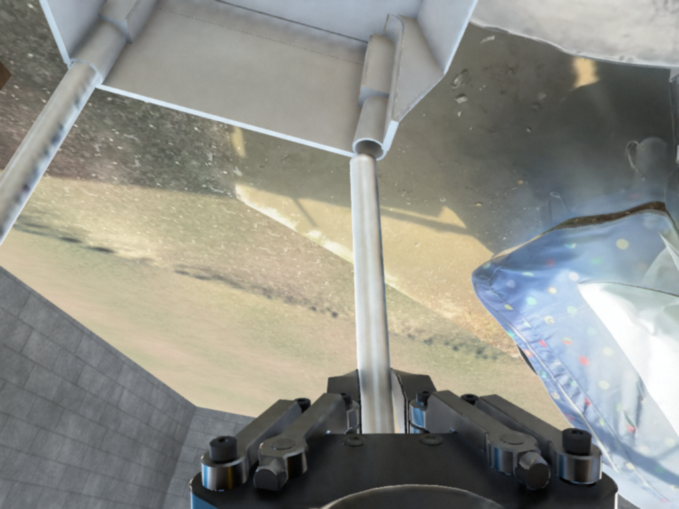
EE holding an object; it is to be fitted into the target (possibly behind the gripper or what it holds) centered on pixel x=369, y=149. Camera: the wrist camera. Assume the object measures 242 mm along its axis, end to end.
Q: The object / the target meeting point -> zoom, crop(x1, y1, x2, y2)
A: crop(280, 120, 420, 260)
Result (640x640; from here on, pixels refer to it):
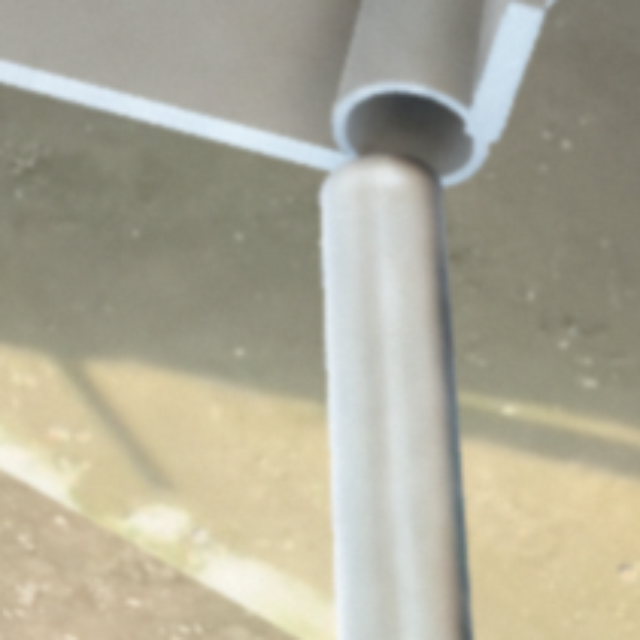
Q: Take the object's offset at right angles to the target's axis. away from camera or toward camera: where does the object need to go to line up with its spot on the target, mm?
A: toward camera, 6 mm
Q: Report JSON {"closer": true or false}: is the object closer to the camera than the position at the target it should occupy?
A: {"closer": false}
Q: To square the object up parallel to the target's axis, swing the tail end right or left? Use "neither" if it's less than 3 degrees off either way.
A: Left
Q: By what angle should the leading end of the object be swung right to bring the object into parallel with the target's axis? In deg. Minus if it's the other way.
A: 13
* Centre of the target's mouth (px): (409,137)
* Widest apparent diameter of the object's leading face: 122 px
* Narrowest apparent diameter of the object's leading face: 77 px
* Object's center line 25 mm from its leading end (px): (391,369)
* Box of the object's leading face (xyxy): [320, 151, 442, 229]
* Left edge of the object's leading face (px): (320,187)
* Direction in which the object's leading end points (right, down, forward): [-0.02, -0.88, 0.48]
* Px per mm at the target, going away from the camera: 5.6
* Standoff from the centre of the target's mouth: 4 mm
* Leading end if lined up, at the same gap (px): (402,163)
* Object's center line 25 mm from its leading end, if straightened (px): (338,365)
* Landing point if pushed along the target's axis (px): (388,165)
